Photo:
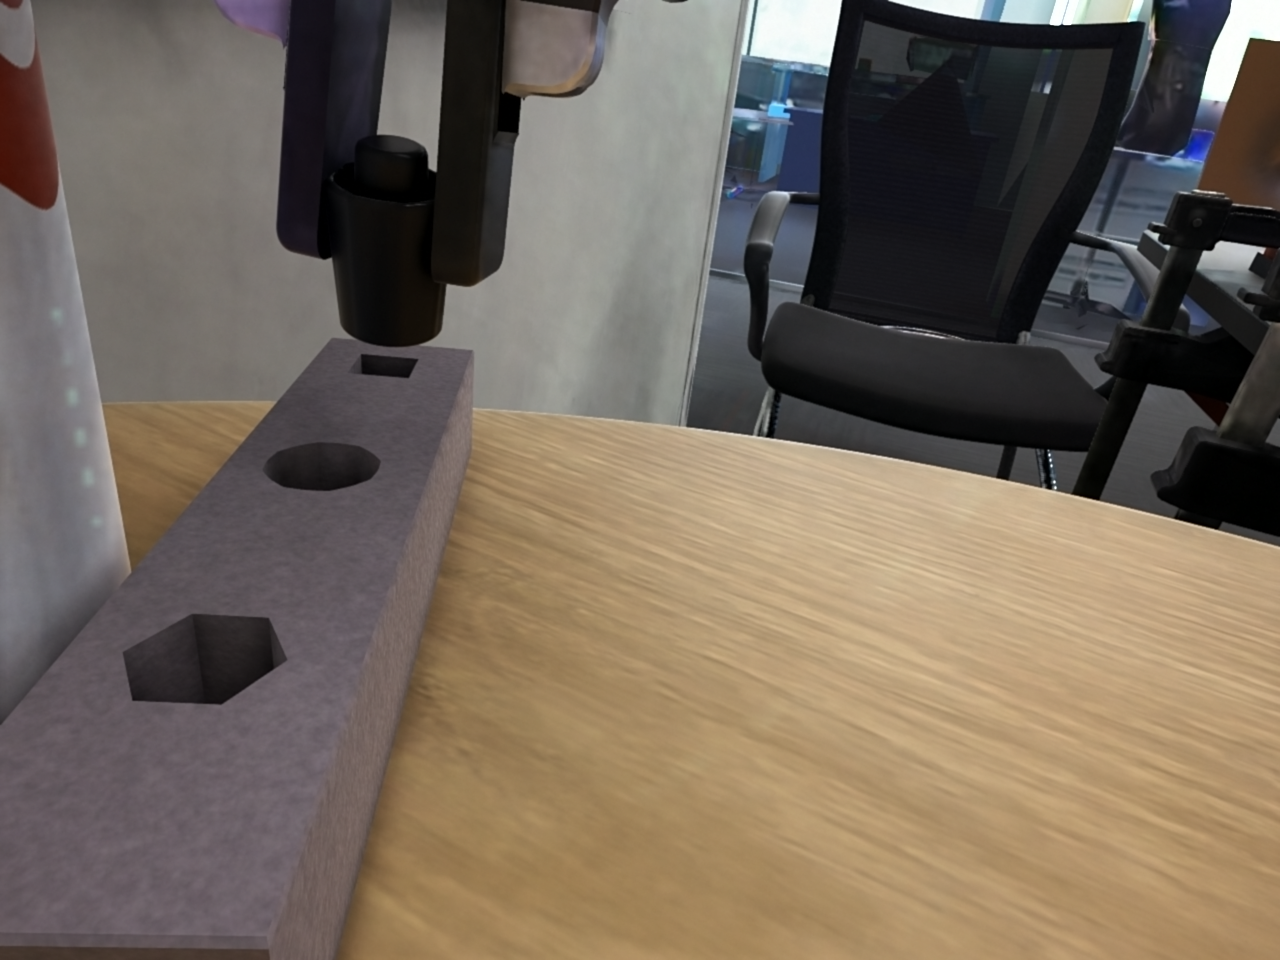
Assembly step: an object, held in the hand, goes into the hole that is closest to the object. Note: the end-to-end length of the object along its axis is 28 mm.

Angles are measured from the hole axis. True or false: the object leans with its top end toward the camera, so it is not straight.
True

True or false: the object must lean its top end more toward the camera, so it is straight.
False

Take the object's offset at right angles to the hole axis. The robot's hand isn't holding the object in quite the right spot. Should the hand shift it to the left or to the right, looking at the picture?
It should shift it to the left.

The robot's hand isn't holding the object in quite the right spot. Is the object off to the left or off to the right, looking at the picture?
It's off to the right.
